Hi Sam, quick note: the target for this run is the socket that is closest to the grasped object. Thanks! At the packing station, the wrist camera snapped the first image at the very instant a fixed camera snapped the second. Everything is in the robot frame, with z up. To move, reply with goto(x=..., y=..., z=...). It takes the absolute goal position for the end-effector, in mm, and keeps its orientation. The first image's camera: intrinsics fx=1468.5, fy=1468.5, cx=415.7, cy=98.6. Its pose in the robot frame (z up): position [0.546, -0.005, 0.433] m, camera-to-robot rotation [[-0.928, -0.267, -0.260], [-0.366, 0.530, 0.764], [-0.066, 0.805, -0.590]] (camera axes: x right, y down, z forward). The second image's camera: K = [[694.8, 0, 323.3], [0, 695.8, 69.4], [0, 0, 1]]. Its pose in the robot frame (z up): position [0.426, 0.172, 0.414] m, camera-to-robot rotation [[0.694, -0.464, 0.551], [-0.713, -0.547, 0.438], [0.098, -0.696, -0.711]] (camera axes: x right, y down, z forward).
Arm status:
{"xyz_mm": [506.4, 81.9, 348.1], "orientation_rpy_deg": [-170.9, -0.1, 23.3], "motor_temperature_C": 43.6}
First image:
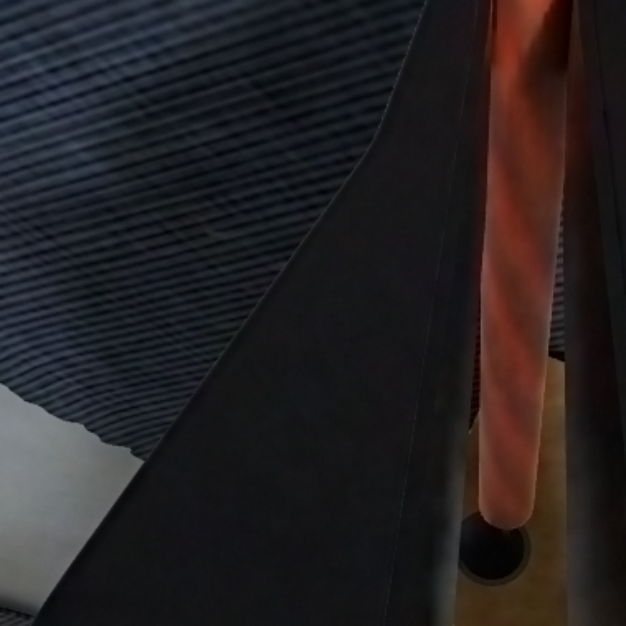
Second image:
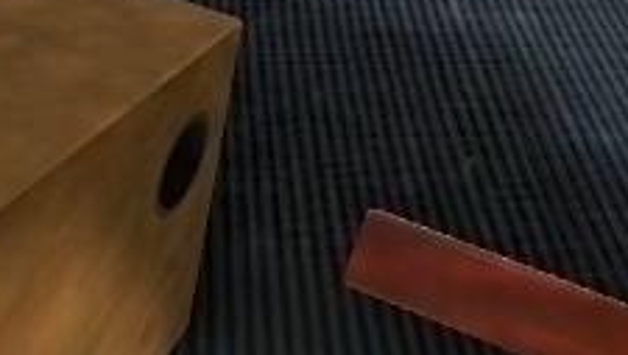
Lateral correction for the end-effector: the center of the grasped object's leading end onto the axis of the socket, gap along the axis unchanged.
goto(x=508.4, y=82.8, z=347.3)
